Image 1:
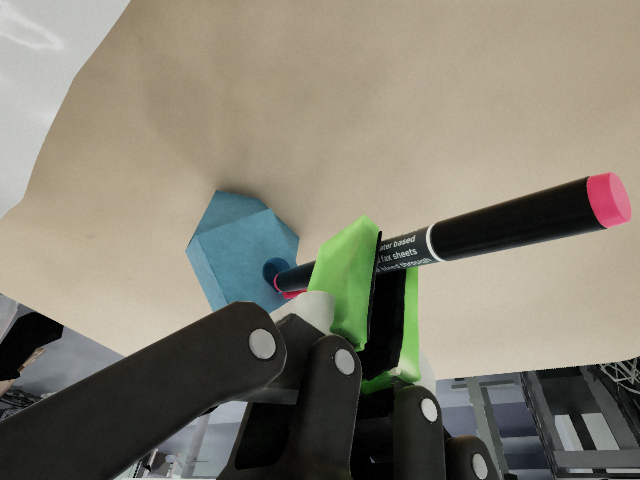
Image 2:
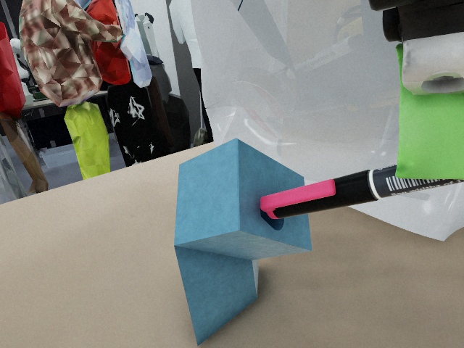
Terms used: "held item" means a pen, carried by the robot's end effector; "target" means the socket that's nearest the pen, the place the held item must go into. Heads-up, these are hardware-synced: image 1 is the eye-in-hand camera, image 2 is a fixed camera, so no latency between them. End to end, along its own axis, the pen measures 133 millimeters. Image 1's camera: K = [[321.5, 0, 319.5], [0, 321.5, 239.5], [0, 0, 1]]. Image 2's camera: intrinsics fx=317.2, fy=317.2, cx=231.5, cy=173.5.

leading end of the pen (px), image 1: (283, 285)
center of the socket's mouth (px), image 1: (278, 274)
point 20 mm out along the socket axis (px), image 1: (294, 269)
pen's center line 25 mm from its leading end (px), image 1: (308, 279)
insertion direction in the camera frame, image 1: [-0.49, 0.23, 0.84]
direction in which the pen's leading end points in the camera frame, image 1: [-0.53, 0.22, 0.82]
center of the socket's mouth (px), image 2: (272, 212)
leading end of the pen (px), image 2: (269, 207)
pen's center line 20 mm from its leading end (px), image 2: (309, 197)
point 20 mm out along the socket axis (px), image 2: (312, 202)
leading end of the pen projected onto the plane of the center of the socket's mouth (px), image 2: (264, 208)
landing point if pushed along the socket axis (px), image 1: (281, 285)
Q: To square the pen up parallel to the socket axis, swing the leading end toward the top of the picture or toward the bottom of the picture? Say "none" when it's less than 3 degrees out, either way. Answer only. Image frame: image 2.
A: none
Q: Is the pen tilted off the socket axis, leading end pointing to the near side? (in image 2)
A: no
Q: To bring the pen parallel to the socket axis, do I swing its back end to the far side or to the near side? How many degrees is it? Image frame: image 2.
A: far side, 2 degrees
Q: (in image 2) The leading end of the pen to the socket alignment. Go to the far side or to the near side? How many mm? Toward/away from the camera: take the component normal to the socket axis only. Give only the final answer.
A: far side, 5.2 mm
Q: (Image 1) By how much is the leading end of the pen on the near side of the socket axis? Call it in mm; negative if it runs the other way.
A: -0.2
